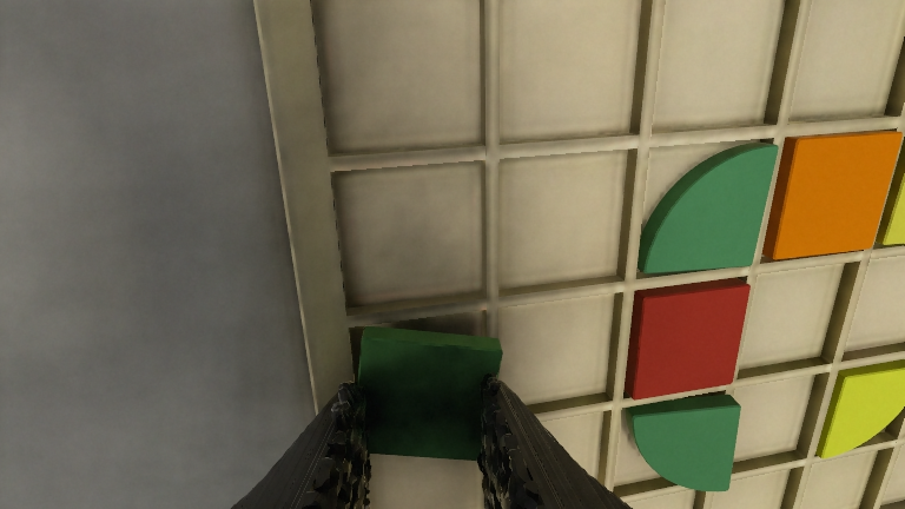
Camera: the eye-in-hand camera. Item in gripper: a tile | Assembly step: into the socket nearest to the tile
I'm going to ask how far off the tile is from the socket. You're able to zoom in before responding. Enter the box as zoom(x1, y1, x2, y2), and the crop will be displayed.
zoom(280, 219, 570, 509)
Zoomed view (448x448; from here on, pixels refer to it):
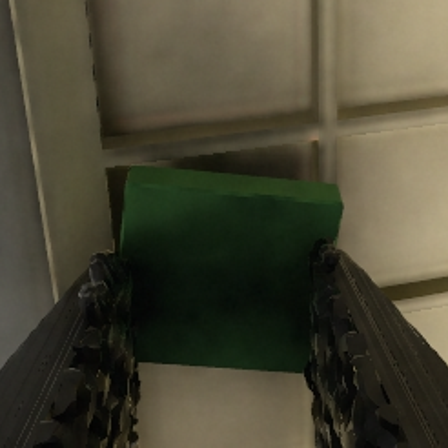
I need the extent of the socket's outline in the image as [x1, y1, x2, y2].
[101, 139, 321, 348]
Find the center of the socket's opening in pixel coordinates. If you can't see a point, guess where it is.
(219, 246)
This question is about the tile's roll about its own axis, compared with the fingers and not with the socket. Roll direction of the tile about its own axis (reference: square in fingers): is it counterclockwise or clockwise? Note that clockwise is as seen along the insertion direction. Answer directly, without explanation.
Clockwise
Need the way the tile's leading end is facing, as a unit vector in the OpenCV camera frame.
[-0.06, -0.34, 0.94]
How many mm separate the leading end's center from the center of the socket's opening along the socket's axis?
3.2 mm
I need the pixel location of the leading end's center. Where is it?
(223, 261)
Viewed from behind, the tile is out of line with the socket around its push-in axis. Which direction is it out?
Clockwise
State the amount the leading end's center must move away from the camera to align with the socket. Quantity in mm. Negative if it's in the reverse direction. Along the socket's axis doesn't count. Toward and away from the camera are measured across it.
-0.3
